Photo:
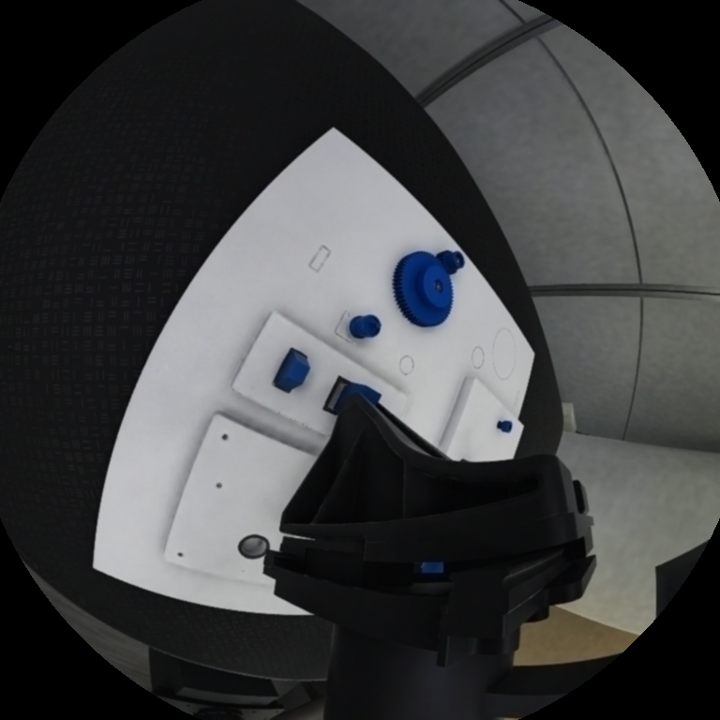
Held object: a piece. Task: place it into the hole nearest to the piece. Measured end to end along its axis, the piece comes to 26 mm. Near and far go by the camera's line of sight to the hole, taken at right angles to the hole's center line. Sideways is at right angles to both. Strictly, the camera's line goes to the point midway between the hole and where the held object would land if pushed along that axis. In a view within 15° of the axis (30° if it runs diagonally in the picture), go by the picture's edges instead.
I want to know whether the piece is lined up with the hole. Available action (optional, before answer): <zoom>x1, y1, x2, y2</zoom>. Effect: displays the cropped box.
<zoom>280, 360, 380, 460</zoom>
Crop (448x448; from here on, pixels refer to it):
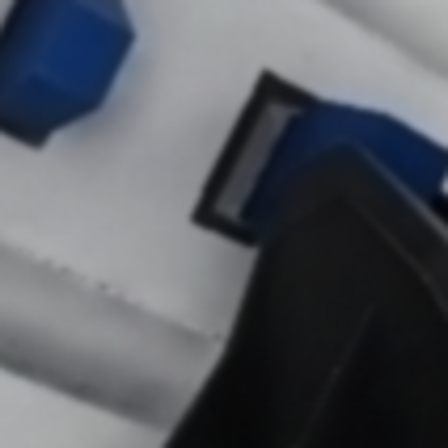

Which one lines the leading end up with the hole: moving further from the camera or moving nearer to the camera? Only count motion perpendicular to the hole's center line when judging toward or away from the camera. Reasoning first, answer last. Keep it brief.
Leading end at (286,177), hole at (270,166)
Gap along the axis ≈ 2.3 mm
Pushed straight in, it lands at (278,174)
Its miss has a component of 10.8 px further from the camera
Scale that way ≈ 6.23 px/mm
Offset = 10.8 / 6.23 = 1.7 mm
Answer: Nearer
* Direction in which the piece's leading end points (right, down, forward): [-0.50, -0.03, 0.87]
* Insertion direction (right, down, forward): [-0.53, -0.03, 0.85]
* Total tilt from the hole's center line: 2 deg
